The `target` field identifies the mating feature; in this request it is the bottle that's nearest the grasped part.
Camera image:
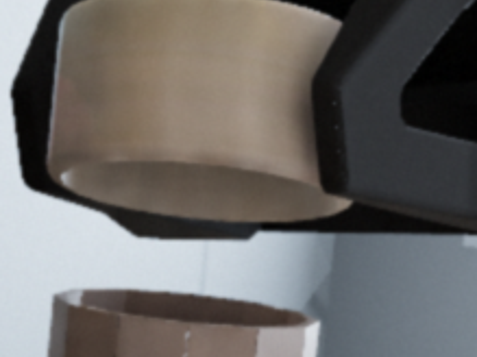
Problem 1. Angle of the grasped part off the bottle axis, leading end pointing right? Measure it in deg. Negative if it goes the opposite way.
0

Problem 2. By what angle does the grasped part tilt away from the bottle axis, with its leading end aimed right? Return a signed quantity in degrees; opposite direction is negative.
0

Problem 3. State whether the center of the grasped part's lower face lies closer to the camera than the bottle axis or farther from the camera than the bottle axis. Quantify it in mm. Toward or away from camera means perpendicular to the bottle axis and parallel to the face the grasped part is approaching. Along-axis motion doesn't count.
Can't tell exactly from this view: somewhere between 5 mm closer and 5 mm farther. I'd look again from closer, or from another side.

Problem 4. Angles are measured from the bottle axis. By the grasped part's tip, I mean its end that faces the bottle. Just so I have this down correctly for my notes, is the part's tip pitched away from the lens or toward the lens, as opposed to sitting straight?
Toward

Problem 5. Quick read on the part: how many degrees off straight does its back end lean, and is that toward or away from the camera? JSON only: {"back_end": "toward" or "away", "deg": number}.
{"back_end": "away", "deg": 15}
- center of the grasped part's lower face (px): (200, 193)
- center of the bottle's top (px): (186, 306)
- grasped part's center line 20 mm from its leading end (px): (214, 42)
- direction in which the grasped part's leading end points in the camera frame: [-0.09, 0.99, -0.14]
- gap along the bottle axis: 15 mm
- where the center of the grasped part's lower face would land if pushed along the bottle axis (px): (189, 307)
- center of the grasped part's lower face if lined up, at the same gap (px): (197, 193)
